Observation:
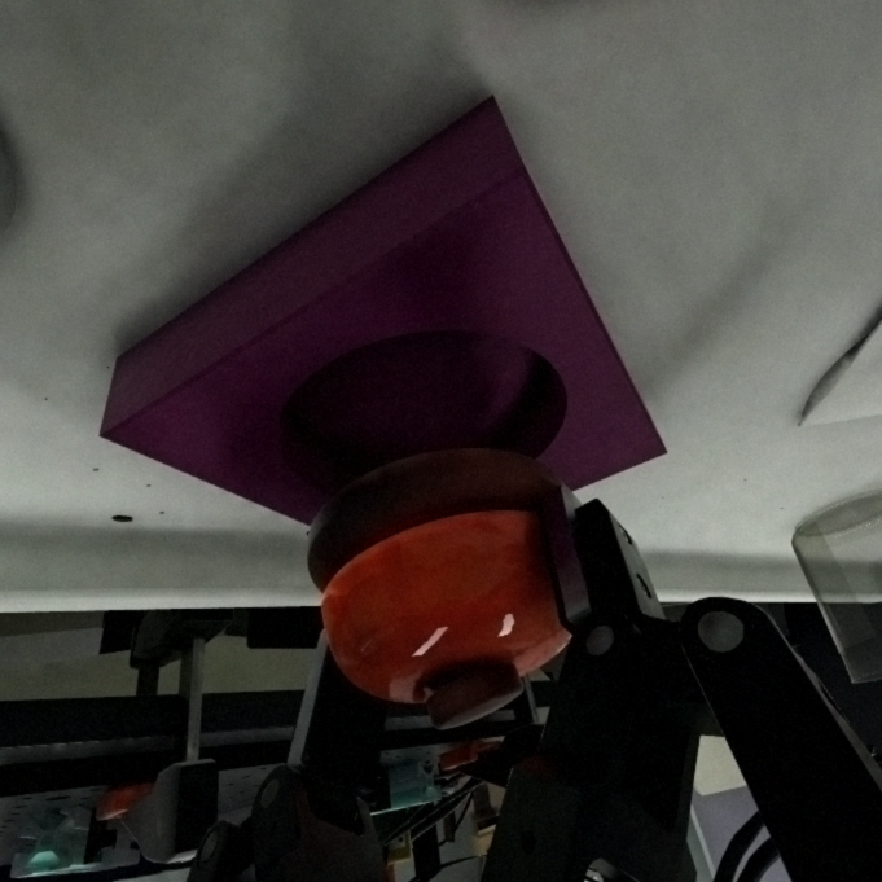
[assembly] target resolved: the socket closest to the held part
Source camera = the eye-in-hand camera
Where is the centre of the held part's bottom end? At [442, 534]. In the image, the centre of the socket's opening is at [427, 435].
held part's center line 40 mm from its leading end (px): [473, 683]
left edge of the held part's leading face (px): [312, 561]
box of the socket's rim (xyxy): [276, 330, 566, 505]
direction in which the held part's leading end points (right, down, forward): [-0.19, -0.74, 0.65]
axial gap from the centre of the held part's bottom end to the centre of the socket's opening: 19.2 mm
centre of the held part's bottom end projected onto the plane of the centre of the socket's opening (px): [432, 475]
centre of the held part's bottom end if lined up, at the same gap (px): [438, 499]

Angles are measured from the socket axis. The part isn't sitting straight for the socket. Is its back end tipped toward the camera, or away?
Toward

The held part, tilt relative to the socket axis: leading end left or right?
left

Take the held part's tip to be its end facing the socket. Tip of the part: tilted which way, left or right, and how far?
2° to the left

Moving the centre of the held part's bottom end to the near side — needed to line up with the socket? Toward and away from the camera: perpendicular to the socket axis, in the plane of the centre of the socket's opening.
yes

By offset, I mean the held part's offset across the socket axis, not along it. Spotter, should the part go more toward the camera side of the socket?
Yes
